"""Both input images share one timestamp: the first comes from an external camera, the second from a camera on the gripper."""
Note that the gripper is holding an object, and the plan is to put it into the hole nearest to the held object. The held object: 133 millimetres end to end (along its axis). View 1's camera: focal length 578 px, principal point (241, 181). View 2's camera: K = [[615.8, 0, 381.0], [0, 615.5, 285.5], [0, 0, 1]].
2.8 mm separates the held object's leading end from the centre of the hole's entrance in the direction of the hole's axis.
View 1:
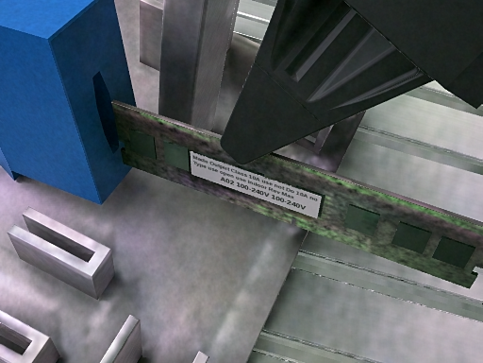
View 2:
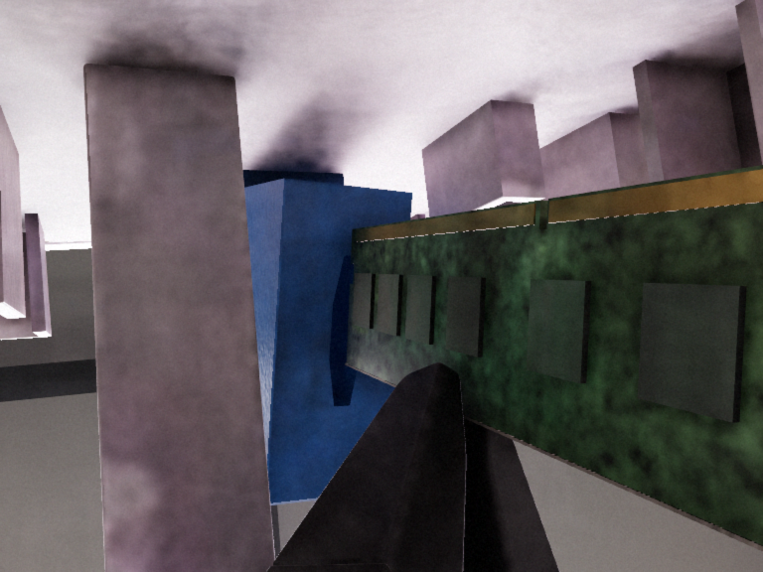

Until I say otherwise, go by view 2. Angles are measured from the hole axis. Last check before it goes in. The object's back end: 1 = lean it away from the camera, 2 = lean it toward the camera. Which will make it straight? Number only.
1
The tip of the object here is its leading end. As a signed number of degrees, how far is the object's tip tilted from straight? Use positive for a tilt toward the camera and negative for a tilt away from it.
-3°
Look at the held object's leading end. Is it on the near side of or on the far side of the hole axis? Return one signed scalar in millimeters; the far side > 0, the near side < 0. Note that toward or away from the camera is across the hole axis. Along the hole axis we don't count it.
-3.0
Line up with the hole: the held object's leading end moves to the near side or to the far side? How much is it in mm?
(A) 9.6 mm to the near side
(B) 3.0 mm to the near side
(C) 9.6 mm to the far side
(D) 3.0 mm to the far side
D
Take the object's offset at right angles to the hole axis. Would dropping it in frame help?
Yes
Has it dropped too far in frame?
No
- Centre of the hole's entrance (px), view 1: (107, 114)
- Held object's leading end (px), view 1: (118, 133)
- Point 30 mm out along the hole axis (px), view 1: (179, 138)
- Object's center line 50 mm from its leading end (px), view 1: (242, 176)
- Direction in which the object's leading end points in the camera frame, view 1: [-0.92, -0.32, 0.24]
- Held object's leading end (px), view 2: (351, 297)
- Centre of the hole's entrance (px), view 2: (346, 331)
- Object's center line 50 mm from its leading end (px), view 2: (460, 312)
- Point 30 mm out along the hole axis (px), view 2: (403, 356)
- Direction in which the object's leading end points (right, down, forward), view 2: [-0.39, -0.03, 0.92]
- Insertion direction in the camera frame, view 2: [-0.42, -0.09, 0.90]
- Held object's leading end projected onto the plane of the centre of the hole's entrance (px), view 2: (346, 296)
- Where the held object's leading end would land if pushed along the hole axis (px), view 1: (112, 131)
